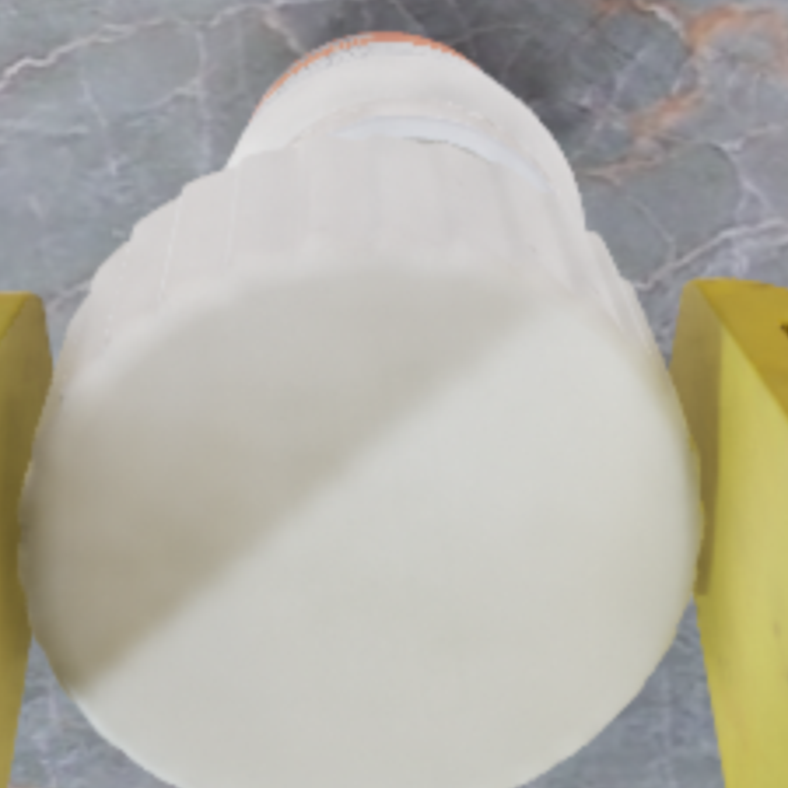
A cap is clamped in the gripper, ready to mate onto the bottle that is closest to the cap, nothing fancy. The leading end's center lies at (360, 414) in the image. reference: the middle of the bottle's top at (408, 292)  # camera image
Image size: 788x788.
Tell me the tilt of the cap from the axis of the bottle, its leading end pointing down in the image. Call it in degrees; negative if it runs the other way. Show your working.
Leading end at (360, 414)
10 mm back along its center line: (364, 504)
If it were straight, that would be at (361, 465)
The difference has a component of 40.7 px down in the image
At about 15.96 px/mm, that's 40.7 / 15.96 = 2.6 mm
Its tail end leans asin(2.6 / 10) = 15° that way, so its leading end points up in the image
=> -15
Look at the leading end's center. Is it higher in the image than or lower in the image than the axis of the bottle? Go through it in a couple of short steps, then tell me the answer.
Leading end at (360, 414), bottle at (408, 292)
Gap along the axis ≈ 42.6 mm
Pushed straight on, it lands at (358, 276)
Its miss has a component of 17.3 px up in the image
Scale that way ≈ 10.01 px/mm
Offset = 17.3 / 10.01 = 1.7 mm
=> Higher
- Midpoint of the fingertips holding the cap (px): (364, 350)
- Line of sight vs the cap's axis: 33°
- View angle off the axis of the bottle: 14°
